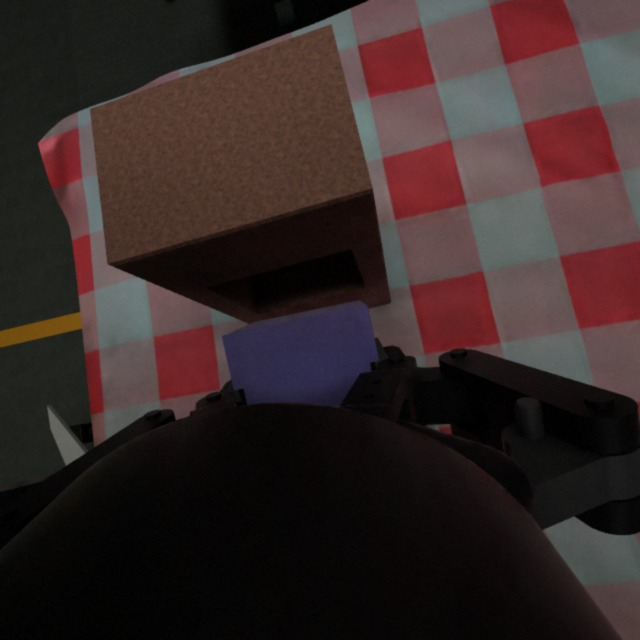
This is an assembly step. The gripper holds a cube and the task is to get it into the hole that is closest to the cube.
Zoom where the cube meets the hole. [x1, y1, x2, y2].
[130, 230, 410, 510]
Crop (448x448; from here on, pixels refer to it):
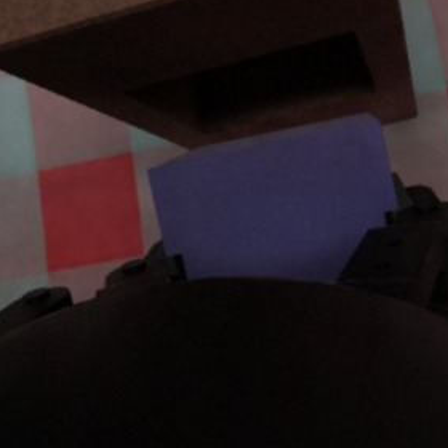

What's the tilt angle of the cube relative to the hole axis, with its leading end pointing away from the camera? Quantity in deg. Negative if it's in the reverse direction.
-15

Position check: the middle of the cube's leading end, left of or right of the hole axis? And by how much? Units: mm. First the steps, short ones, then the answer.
Leading end at [273, 135], hole at [266, 92]
Gap along the axis ≈ 12.4 mm
Pushed straight in, it lands at [263, 87]
Its miss has a component of 1.6 px left
Scale that way ≈ 3.94 px/mm
Offset = 1.6 / 3.94 = 0.4 mm
=> 0.4 mm left

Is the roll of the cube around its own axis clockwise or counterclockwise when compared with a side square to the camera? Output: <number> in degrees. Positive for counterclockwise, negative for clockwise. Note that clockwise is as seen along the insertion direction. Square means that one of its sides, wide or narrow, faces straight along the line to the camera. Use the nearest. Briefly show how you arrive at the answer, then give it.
Across its leading end, its midline runs from [175, 155] to [373, 113]
Square to the camera, that would run from [173, 156] to [372, 113]
So it's rolled about 6° counterclockwise
=> +6

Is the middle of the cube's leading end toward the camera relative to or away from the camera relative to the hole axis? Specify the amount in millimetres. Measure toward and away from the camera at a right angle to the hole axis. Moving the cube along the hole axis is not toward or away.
4.1 mm toward

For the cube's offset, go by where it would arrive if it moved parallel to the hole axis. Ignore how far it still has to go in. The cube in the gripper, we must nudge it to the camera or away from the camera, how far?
Away from the camera, 4.1 mm.

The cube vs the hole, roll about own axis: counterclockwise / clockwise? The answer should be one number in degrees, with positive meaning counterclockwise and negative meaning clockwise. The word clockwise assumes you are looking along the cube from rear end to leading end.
-5

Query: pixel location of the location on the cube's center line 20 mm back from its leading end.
[290, 213]

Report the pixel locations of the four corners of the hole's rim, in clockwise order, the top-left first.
[120, 92], [354, 30], [377, 91], [204, 135]

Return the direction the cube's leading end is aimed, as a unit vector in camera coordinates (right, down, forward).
[-0.21, -0.98, -0.06]

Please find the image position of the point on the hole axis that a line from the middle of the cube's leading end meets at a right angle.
[275, 138]

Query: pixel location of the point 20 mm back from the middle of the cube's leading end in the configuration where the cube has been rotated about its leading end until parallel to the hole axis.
[289, 214]
